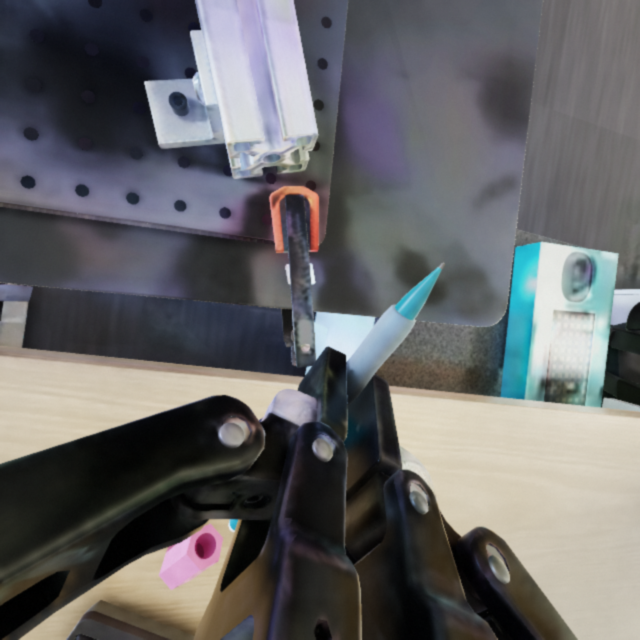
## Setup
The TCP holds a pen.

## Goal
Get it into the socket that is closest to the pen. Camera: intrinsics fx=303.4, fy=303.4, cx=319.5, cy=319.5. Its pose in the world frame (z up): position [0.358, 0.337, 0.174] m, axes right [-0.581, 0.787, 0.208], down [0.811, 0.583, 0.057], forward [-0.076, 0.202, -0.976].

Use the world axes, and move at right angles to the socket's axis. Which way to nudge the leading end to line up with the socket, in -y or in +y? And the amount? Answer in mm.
+y, 0.3 mm

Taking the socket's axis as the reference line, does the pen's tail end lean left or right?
left

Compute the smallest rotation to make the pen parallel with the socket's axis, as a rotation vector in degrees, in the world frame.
[-4, 3, -7]

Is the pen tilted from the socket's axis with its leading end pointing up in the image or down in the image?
down

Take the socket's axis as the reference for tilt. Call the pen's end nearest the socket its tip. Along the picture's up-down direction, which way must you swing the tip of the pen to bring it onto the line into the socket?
Upward

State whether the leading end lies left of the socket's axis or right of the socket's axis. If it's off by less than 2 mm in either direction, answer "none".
none

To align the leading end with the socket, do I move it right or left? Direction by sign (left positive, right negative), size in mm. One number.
-0.6

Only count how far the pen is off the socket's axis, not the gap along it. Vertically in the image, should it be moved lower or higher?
Higher

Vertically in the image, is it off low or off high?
Low
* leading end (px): (234, 525)
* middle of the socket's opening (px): (205, 545)
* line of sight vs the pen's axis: 30°
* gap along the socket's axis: 34.1 mm
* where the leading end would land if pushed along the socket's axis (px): (203, 548)
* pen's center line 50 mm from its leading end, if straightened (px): (293, 481)
